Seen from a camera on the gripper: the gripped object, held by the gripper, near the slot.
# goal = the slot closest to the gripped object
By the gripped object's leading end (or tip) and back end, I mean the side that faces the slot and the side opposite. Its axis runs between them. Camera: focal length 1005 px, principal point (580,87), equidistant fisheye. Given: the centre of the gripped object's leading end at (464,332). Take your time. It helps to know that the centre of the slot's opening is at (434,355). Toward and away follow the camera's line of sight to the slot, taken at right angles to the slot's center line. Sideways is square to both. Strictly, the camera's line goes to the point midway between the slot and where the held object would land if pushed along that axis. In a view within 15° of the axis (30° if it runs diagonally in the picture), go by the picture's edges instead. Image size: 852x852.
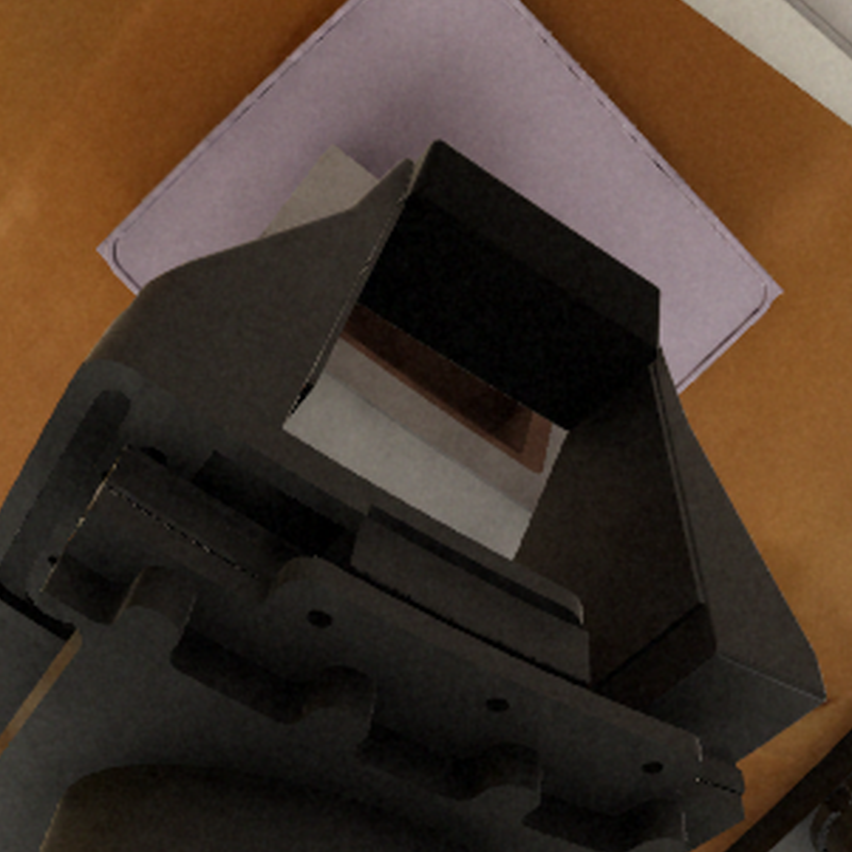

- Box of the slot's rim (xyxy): [318, 255, 537, 456]
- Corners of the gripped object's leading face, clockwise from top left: (363,225), (579,364), (569,437), (332,291)
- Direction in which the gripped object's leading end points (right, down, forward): [-0.61, 0.68, 0.40]
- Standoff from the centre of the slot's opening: 27 mm
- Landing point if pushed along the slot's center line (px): (385,409)
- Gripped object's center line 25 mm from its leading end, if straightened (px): (549,247)
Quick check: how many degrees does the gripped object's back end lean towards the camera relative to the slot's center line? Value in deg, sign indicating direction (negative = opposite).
+3
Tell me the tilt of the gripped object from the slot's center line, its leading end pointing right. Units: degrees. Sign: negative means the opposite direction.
+1
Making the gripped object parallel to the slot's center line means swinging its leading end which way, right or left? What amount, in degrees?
Left, 1°
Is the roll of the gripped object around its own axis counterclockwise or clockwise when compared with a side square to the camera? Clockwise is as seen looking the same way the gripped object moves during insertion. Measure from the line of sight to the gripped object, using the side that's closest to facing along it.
Counterclockwise
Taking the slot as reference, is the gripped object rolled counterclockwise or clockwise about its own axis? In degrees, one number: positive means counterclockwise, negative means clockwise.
+4
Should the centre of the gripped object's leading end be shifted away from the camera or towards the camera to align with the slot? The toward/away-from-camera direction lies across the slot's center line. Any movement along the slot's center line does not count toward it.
Away
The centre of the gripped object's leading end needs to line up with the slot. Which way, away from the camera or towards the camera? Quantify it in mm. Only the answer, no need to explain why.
Away, 24 mm
